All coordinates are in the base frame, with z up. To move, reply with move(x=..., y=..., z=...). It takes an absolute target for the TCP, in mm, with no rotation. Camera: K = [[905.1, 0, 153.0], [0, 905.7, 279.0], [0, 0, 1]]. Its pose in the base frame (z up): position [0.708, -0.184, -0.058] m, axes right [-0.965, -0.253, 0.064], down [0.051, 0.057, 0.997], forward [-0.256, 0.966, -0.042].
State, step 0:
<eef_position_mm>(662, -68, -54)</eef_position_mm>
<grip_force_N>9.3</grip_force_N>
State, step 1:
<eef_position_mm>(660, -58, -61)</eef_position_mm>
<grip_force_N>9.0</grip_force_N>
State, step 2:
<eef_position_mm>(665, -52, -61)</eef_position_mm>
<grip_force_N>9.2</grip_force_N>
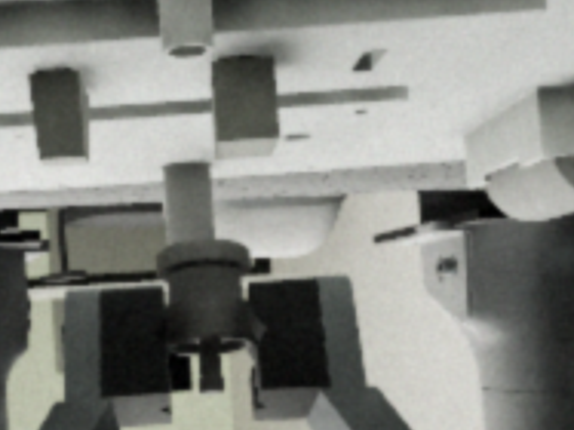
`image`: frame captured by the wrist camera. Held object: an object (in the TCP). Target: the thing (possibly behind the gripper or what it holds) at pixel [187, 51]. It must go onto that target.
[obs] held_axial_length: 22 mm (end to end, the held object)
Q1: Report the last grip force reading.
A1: 9.2 N
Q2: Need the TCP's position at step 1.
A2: (660, -58, -61)
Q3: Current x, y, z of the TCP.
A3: (665, -52, -61)
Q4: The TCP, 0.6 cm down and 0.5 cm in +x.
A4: move(x=670, y=-52, z=-67)
